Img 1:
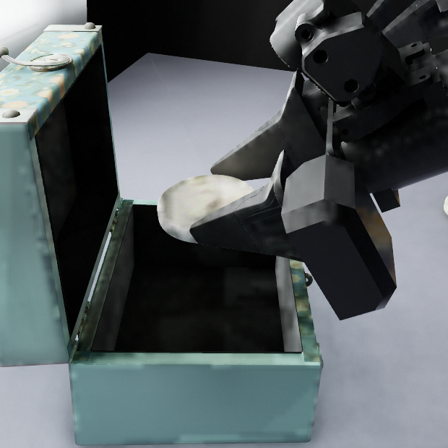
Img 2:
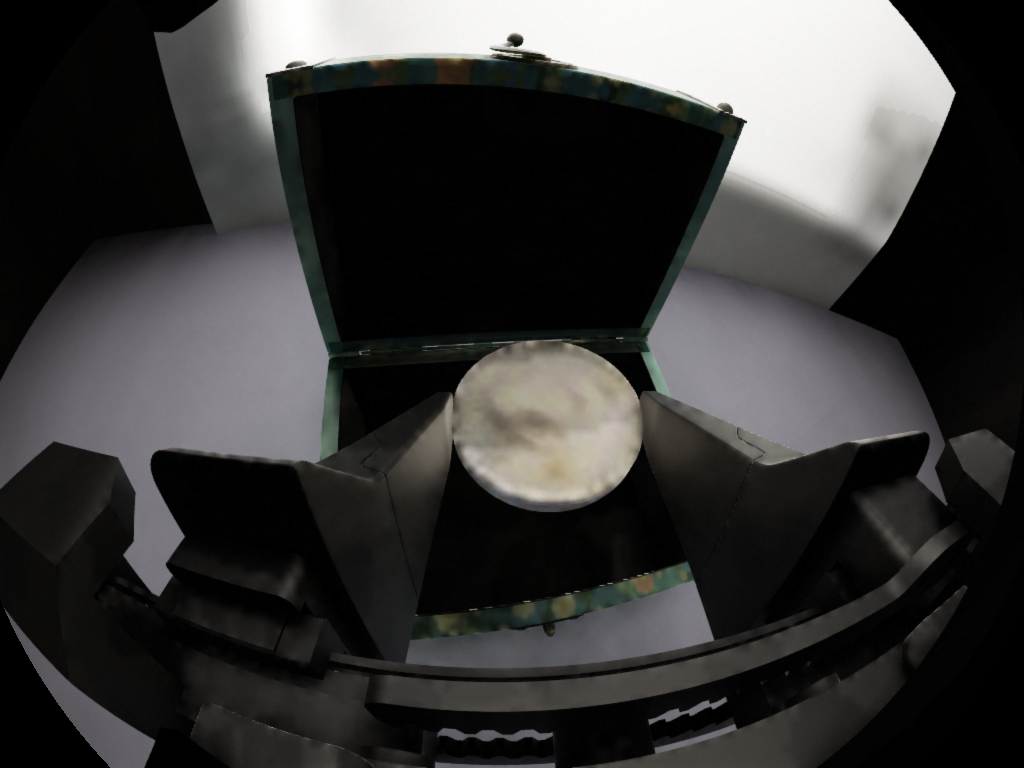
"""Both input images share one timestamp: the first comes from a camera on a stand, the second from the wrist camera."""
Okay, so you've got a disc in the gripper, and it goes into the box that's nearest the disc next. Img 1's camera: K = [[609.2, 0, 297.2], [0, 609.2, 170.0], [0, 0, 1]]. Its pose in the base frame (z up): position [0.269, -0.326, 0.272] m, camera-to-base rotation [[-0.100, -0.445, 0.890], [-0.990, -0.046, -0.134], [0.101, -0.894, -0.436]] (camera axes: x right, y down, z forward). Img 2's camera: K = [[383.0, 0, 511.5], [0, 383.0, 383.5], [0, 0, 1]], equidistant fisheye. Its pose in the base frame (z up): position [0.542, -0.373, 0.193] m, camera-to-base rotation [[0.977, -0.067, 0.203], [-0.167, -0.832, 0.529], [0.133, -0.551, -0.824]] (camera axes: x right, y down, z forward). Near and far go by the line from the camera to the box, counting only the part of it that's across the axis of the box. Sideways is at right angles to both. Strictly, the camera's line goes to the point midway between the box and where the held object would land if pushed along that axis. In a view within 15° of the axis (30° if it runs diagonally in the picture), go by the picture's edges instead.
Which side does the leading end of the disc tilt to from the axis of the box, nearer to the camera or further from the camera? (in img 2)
nearer

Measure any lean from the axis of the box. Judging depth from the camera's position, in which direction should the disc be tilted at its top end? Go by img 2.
Toward the camera's position
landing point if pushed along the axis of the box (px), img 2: (526, 468)
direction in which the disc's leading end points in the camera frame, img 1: [0.00, 0.85, 0.53]
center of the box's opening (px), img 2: (522, 465)
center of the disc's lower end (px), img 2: (546, 425)
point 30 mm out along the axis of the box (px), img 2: (537, 431)
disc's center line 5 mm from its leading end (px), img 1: (208, 206)
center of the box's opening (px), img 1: (204, 266)
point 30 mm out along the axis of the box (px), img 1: (206, 223)
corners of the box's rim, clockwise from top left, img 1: (132, 204), (281, 209), (303, 352), (90, 351)
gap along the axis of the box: 36.1 mm
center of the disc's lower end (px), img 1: (208, 213)

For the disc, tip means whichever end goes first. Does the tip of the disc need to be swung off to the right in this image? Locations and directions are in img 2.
No.

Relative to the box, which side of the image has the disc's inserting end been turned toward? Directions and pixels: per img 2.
Right
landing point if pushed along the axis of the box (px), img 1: (206, 265)
